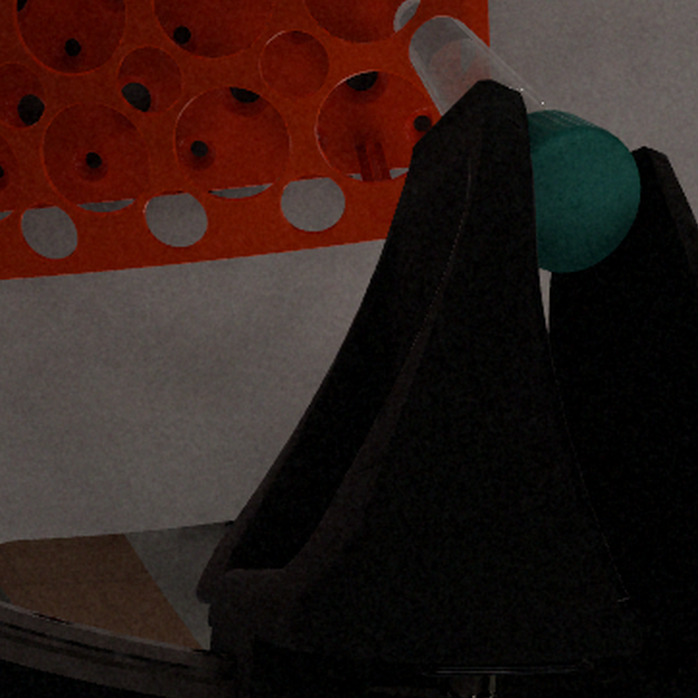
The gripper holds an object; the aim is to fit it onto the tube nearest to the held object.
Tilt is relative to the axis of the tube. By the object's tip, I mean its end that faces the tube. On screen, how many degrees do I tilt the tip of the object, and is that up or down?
5.6°, up
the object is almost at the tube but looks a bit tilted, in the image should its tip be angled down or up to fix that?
its tip should be angled up.
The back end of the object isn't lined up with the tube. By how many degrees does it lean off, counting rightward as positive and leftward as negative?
+8.5°
